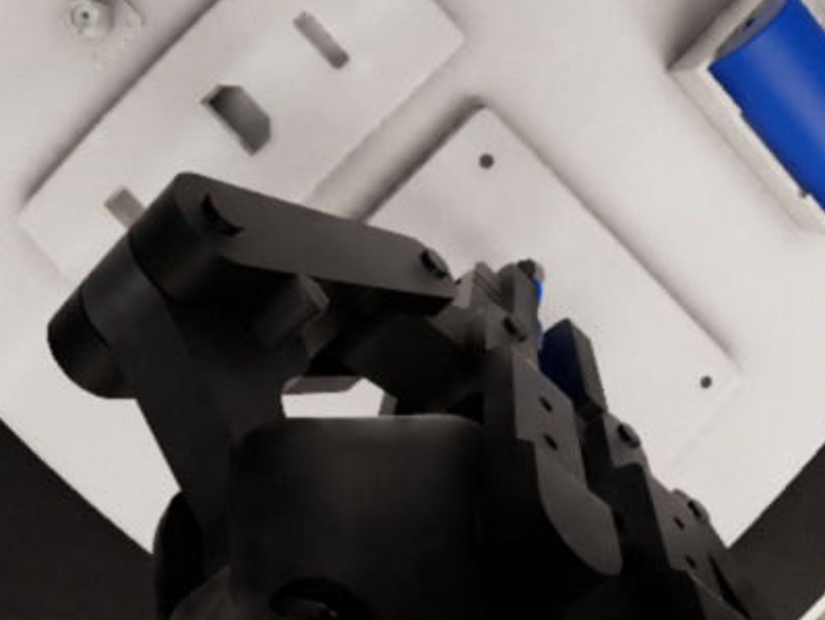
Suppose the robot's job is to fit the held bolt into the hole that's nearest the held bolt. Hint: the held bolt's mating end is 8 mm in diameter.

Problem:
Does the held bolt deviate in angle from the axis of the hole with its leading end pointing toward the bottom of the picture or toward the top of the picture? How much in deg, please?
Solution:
Can't tell exactly from this view: somewhere between 50° up and 1° down. I'd look again from closer, or from another side.
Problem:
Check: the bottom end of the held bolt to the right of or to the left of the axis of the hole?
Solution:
Left
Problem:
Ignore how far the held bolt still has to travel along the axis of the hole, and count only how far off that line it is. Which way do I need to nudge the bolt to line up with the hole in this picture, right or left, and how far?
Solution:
Right, 4.1 mm
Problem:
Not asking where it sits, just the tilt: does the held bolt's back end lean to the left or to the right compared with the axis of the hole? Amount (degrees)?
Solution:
Can't tell exactly from this view: probably between 26° left and 25° right. I'd look again from closer, or from another side.
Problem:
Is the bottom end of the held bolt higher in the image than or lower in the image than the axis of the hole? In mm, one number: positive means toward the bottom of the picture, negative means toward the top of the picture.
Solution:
0.3
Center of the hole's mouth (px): (528, 276)
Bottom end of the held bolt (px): (525, 289)
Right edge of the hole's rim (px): (544, 275)
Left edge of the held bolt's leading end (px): (508, 287)
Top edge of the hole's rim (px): (527, 259)
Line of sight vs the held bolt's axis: 28°
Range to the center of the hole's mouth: 21.0 cm
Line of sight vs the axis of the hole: 18°
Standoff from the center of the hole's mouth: 14.4 mm
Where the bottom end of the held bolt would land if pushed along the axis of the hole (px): (512, 277)
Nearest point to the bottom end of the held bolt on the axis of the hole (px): (542, 287)
